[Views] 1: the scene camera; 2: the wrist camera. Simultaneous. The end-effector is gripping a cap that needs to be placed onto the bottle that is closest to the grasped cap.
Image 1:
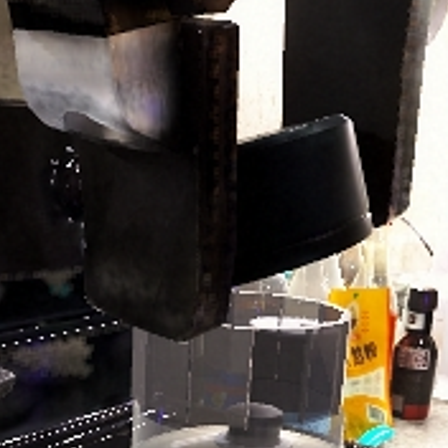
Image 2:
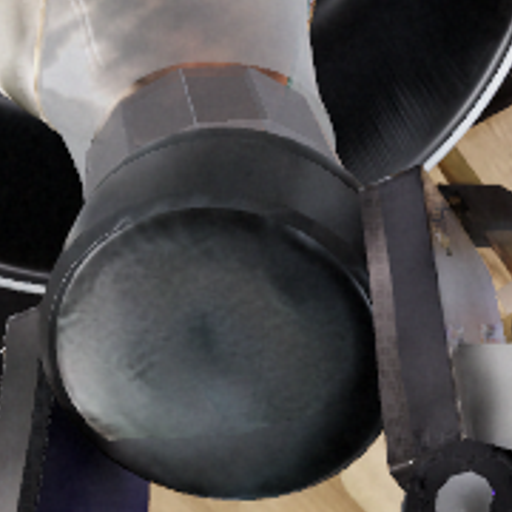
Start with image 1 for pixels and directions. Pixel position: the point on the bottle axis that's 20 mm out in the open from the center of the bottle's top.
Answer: [251, 181]

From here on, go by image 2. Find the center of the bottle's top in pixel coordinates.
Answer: [227, 242]

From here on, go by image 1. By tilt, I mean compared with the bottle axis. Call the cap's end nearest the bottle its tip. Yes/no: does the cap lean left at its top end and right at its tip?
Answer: yes

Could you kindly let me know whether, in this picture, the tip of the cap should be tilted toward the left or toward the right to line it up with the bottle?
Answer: The tip should be tilted toward the left.

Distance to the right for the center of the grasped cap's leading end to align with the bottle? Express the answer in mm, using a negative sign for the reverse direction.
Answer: 0

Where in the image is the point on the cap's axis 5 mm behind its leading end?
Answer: [239, 238]

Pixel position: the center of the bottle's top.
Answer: [242, 307]

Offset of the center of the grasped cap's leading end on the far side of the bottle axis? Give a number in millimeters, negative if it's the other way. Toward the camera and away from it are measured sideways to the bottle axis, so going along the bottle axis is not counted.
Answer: 0

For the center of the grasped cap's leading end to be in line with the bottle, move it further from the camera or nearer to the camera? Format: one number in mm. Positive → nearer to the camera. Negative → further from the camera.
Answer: 0

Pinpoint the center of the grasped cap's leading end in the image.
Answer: [246, 269]

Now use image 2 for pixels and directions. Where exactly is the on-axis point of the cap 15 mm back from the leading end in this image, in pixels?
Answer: [219, 337]

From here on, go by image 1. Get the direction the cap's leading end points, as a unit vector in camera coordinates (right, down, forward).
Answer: [0.26, 0.94, 0.24]

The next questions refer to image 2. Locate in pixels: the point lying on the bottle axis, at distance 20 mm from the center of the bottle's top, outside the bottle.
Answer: [254, 338]

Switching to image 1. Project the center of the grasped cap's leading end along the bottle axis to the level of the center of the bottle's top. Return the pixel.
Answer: [243, 307]

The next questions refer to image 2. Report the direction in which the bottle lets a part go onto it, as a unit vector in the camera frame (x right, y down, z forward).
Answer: [-0.17, -0.37, 0.91]

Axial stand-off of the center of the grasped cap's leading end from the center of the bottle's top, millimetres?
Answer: 6 mm

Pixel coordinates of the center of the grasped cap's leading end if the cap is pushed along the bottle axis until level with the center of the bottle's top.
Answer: [228, 242]

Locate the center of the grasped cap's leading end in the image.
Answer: [236, 270]
